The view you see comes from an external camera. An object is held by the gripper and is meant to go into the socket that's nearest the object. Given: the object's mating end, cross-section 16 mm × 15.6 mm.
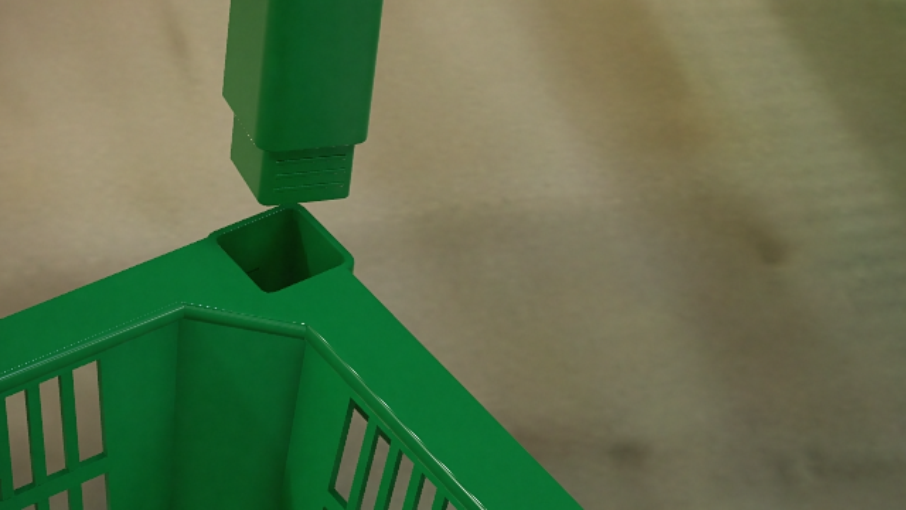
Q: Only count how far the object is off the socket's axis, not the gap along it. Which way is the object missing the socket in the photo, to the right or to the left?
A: It's missing it to the right.

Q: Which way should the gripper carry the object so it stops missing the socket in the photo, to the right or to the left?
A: It should carry it to the left.

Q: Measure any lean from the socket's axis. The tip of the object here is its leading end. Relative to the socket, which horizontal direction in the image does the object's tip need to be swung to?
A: Right

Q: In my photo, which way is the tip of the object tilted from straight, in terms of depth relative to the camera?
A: Toward the camera

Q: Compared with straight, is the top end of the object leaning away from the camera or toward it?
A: Away

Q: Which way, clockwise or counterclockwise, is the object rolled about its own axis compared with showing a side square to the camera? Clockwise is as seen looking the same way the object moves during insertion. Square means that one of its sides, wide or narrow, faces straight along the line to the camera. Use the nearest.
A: counterclockwise

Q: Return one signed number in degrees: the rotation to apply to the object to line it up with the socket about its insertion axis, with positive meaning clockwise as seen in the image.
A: -15.2

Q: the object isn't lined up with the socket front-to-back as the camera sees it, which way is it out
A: back, away from the camera

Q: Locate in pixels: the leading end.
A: (290, 178)

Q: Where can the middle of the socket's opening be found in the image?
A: (280, 249)

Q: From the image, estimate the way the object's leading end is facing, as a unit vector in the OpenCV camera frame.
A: [-0.12, 0.85, 0.52]

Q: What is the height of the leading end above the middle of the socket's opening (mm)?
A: 11.7

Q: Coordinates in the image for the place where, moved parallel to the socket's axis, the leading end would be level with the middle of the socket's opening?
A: (286, 232)

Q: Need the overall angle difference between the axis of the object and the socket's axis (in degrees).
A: 10.2
